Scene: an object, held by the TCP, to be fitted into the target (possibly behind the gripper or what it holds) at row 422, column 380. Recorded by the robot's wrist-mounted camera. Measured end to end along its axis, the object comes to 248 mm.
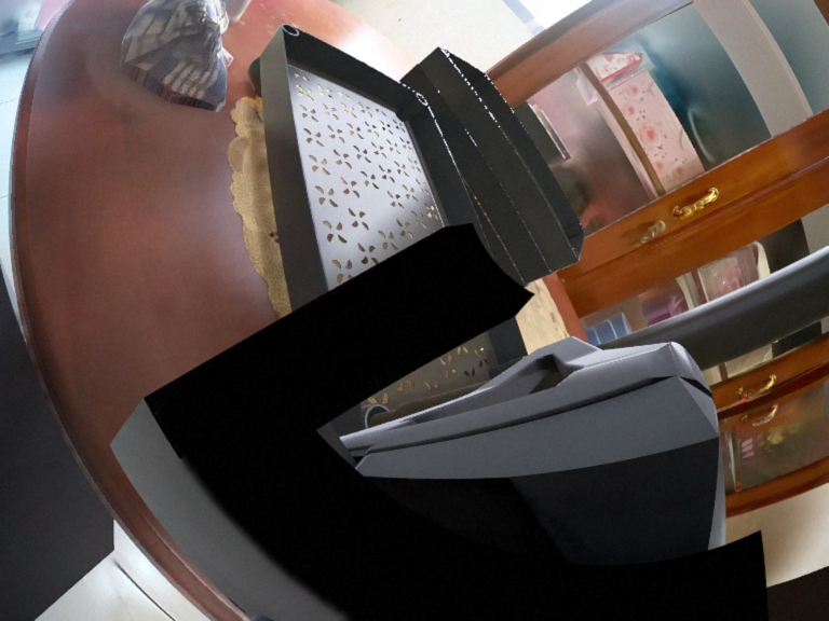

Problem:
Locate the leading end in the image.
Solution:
(379, 429)
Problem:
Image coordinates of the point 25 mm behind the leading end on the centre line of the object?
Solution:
(422, 420)
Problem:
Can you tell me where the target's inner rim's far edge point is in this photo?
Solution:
(391, 420)
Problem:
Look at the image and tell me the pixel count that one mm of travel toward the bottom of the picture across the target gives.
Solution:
2.2
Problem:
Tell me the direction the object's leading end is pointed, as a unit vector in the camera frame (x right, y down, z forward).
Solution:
[-0.72, 0.35, 0.60]
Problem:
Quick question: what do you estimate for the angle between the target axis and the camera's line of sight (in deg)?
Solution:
41.6
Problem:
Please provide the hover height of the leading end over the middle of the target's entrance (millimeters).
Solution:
1.3
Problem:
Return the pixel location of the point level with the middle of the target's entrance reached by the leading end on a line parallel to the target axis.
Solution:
(377, 429)
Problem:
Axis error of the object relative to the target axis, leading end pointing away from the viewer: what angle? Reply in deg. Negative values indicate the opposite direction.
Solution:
-0.5
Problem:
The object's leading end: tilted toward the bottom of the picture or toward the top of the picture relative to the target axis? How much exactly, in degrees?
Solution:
0.5° up
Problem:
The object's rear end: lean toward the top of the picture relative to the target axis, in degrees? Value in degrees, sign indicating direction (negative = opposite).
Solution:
-0.5
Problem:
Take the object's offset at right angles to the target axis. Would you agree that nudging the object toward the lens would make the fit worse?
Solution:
Yes
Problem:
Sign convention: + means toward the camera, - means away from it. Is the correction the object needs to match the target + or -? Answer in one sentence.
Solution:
The correction is -.
